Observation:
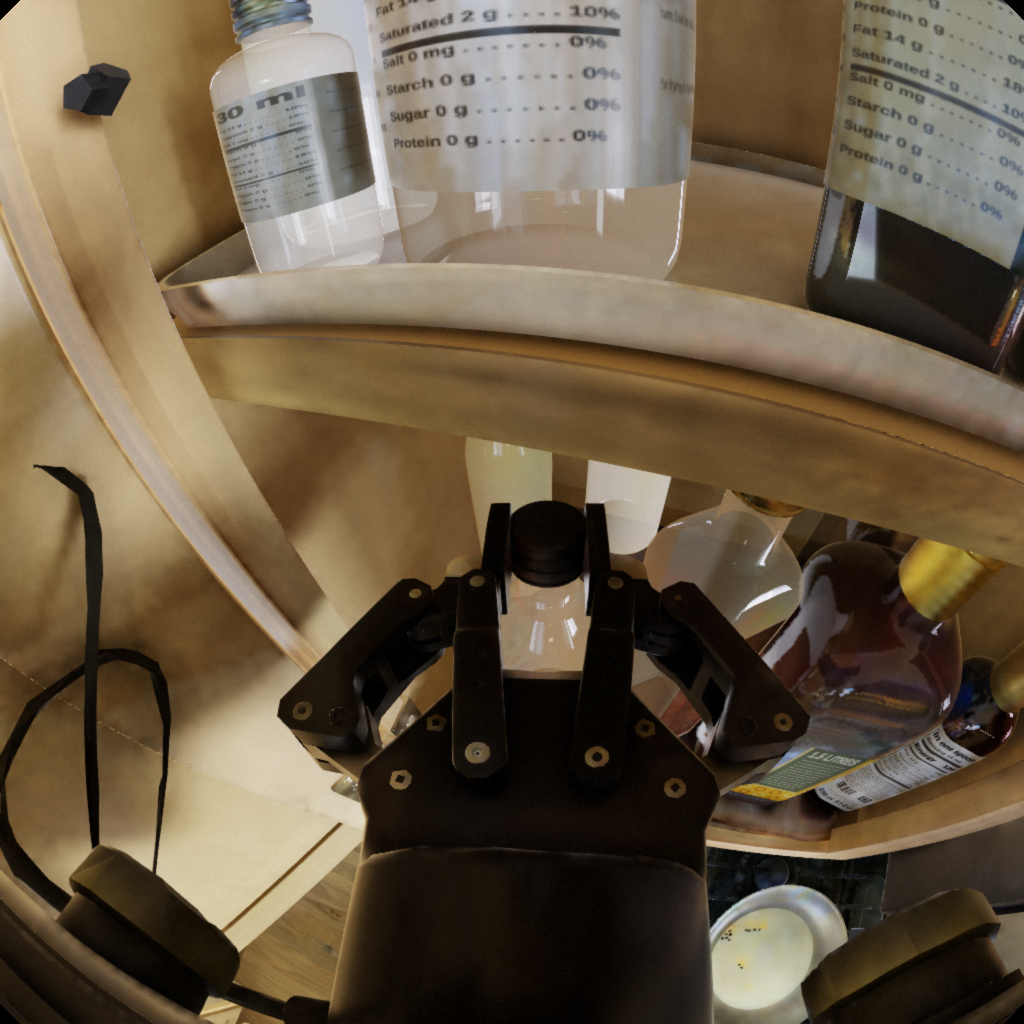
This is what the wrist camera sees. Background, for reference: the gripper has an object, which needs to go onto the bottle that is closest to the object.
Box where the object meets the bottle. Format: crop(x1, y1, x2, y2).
crop(480, 490, 610, 620)
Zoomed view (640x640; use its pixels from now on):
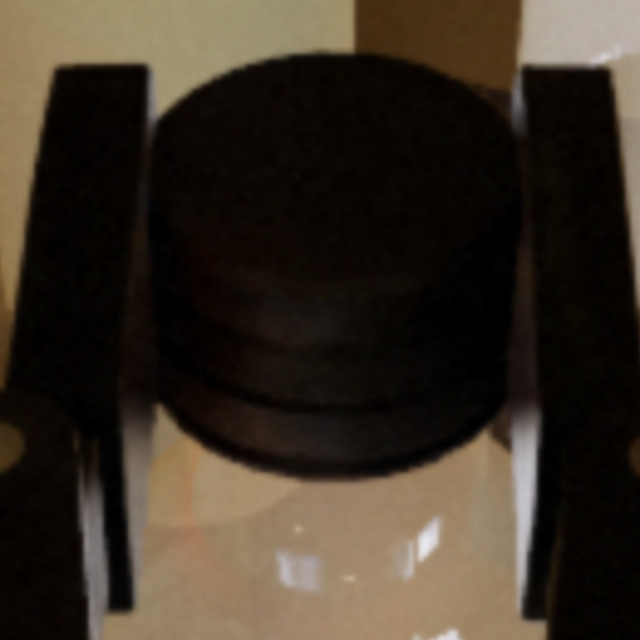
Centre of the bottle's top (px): [337, 382]
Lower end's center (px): [334, 350]
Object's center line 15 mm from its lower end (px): [333, 200]
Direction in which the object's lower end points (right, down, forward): [0.05, 0.81, 0.59]
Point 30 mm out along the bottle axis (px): [337, 141]
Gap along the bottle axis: 5 mm
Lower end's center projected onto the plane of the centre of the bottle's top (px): [334, 385]
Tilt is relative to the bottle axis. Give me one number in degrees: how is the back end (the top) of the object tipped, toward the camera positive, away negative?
-13°
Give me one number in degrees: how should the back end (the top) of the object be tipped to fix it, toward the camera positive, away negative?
+13°
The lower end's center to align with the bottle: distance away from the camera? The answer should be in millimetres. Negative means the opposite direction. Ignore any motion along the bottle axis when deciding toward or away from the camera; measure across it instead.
0
